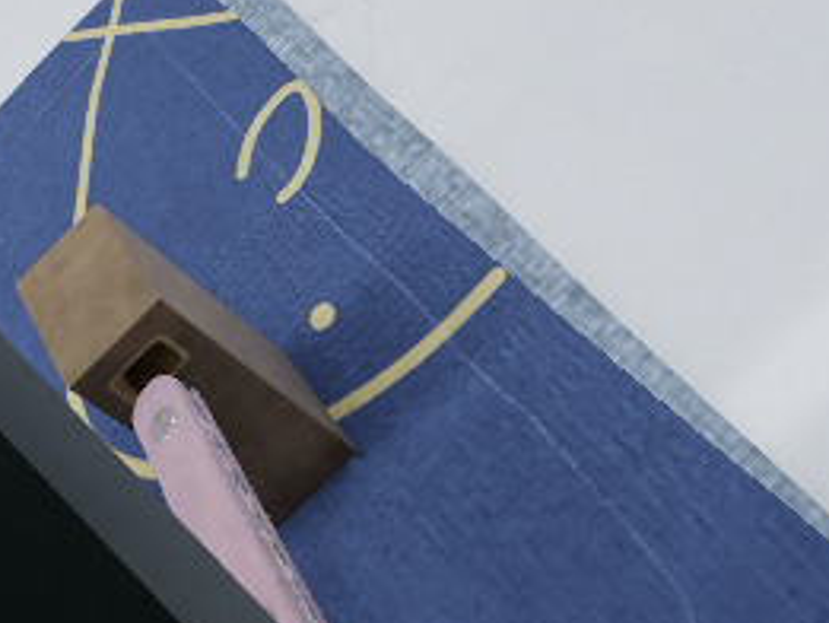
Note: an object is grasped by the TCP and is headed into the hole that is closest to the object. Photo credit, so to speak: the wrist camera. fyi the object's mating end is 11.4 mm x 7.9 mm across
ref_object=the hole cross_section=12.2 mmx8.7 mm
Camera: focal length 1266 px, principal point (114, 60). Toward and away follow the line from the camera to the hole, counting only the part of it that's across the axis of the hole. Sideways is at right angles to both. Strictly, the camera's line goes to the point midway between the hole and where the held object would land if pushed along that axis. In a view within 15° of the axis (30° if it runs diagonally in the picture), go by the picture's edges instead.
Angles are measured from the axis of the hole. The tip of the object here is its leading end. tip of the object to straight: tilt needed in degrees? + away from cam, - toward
-8°
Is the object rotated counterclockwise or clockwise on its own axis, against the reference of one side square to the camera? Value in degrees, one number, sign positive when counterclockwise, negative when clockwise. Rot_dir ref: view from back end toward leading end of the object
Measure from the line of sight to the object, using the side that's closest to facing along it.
28
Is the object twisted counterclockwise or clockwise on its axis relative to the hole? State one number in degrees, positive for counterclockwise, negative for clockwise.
8
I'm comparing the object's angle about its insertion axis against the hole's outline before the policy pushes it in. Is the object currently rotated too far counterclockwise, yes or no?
Yes.
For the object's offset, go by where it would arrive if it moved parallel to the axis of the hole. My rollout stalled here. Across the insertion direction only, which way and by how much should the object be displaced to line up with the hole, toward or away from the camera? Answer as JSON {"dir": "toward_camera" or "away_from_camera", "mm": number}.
{"dir": "away_from_camera", "mm": 2}
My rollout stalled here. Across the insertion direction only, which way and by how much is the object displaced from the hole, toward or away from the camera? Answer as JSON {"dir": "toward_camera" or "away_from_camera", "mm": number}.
{"dir": "toward_camera", "mm": 2}
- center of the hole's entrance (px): (149, 371)
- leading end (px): (159, 394)
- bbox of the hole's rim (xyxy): [111, 338, 185, 403]
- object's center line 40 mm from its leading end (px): (235, 546)
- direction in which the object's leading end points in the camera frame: [-0.26, -0.34, 0.90]
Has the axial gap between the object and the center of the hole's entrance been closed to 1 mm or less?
no
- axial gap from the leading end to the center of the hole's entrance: 8 mm
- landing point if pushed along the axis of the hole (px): (143, 367)
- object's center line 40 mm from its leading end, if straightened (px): (257, 561)
